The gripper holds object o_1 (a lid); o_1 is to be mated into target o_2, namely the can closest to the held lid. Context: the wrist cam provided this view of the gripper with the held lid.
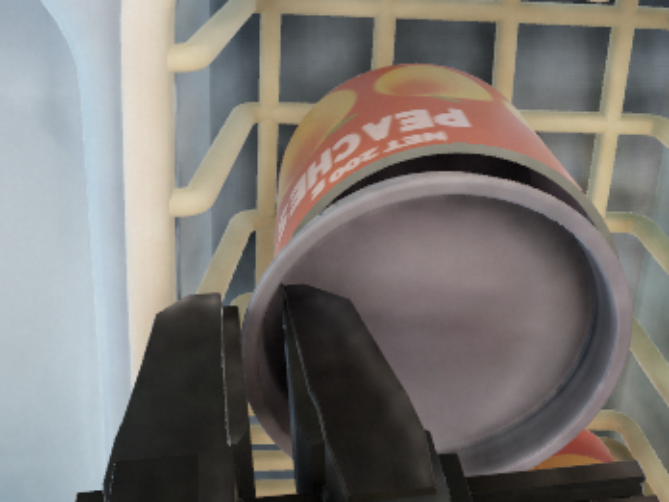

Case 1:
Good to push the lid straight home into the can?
No. Tilt the lid's tail end 6° toward the viewer, pivoting on its leading end. Move the lid 3.8 mm to the right and 2.8 mm away from the viewer. Then guide it straight in.

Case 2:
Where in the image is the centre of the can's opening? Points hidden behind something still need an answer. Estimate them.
[446, 307]

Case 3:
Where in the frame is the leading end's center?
[428, 322]

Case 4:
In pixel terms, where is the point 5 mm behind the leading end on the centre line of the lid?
[433, 340]

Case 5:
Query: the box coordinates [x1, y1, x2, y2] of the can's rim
[280, 151, 612, 444]

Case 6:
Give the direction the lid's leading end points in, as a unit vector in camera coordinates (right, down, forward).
[-0.07, -0.47, 0.88]

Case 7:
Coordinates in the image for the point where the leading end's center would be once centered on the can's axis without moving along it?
[454, 329]

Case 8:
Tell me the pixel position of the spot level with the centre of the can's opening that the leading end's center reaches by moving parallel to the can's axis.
[422, 300]

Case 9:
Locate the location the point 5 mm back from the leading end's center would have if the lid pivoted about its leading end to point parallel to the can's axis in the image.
[432, 337]

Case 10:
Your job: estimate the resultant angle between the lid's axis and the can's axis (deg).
6
